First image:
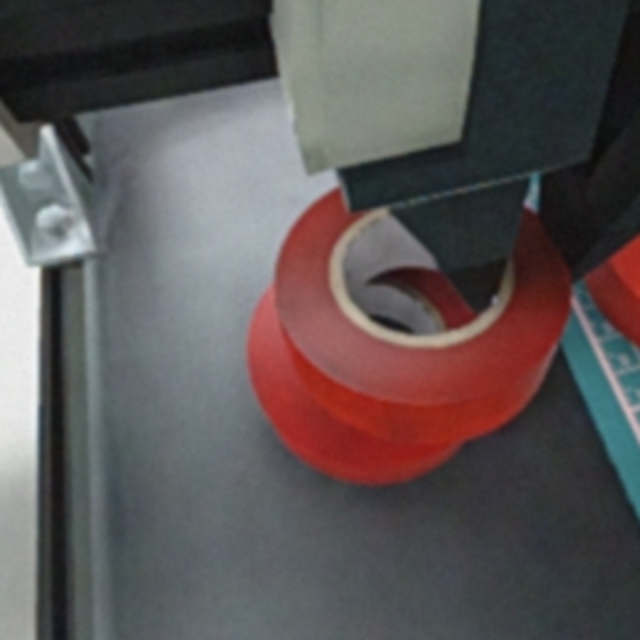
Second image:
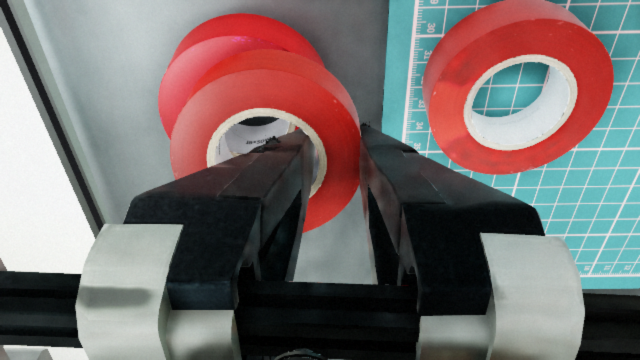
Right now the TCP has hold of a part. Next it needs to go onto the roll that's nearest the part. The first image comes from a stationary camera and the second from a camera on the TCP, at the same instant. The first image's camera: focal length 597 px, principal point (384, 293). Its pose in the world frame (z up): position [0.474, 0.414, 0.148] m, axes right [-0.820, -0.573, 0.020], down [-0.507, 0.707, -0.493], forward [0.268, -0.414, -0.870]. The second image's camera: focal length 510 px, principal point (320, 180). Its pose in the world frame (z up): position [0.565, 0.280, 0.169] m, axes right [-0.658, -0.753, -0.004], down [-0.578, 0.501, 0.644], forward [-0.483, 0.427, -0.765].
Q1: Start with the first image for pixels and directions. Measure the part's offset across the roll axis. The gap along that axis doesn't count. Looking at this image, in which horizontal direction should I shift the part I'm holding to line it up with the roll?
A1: To the left.

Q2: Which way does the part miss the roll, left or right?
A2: right

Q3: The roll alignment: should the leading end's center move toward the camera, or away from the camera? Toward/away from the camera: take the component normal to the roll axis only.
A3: Toward

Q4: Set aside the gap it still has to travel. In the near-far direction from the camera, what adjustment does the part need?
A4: Move it nearer the camera.

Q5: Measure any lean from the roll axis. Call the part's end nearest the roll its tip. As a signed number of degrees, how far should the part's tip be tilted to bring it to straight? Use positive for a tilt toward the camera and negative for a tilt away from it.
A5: -7°
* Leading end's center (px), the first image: (418, 320)
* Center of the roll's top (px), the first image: (372, 339)
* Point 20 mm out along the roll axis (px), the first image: (373, 298)
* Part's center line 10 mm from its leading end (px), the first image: (420, 294)
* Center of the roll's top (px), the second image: (244, 117)
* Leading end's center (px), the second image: (272, 135)
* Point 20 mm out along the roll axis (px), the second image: (237, 152)
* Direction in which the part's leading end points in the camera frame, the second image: [-0.01, -0.54, 0.84]
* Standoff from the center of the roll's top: 8.3 mm
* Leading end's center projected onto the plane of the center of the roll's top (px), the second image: (274, 121)
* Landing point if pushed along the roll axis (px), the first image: (415, 336)

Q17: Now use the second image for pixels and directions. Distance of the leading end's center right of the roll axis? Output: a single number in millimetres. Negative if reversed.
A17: 10.3

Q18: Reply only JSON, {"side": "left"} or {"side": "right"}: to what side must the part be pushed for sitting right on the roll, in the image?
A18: {"side": "left"}
